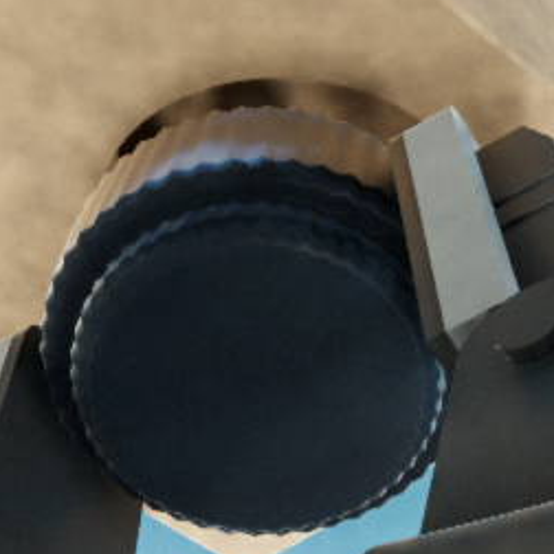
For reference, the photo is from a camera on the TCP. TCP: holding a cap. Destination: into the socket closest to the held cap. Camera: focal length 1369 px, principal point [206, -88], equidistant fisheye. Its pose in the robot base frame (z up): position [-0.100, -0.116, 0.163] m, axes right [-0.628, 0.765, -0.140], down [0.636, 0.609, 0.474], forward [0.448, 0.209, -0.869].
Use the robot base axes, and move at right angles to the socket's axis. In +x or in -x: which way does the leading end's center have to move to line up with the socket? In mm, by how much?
1 mm -x
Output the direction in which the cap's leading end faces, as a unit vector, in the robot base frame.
[0.25, 0.15, -0.96]
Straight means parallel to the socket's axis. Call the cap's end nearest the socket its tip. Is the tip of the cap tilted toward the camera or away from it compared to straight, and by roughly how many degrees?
Away from the camera, 17°
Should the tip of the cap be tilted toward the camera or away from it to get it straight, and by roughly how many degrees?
Toward the camera, 17°
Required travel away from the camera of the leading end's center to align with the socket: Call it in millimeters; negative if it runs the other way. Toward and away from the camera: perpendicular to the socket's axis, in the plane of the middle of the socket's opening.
0
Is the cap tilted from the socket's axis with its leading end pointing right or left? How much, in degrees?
1 degree left
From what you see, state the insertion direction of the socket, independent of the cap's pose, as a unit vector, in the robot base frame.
[0.00, 0.00, -1.00]
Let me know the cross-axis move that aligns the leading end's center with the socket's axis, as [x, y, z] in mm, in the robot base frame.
[-1.0, 1.5, 0.0]
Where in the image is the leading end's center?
[265, 291]
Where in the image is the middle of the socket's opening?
[290, 238]
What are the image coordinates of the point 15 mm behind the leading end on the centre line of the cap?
[257, 366]
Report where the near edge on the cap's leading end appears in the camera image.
[290, 105]
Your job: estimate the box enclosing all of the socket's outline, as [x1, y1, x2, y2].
[96, 78, 488, 371]
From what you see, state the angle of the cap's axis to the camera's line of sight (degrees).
28
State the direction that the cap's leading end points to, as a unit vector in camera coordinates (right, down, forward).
[0.09, -0.21, 0.97]
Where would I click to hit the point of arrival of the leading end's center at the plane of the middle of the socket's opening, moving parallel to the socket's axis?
[274, 235]
